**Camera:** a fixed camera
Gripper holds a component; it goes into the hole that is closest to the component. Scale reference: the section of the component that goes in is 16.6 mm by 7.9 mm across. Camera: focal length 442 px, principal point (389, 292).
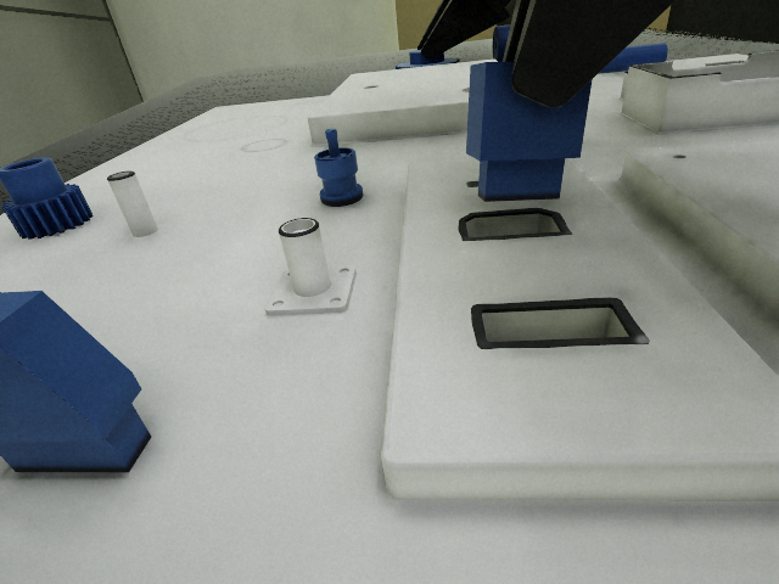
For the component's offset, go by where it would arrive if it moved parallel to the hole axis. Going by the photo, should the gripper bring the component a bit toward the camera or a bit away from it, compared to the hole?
A bit toward the camera, 3.5 mm.
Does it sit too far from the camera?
Yes.
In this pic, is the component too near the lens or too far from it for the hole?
Too far
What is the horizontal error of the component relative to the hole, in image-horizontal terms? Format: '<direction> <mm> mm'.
right 0.9 mm
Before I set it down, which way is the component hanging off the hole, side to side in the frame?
Right
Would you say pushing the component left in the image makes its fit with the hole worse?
No
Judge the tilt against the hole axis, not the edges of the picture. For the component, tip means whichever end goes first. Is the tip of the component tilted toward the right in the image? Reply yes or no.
no
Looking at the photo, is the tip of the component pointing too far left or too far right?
It's pointing too far left.
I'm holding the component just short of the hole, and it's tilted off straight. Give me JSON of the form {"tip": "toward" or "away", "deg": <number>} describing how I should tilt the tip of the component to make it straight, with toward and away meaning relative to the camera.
{"tip": "away", "deg": 9}
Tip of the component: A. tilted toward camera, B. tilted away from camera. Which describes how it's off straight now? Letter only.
A
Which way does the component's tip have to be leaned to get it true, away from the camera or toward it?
Away
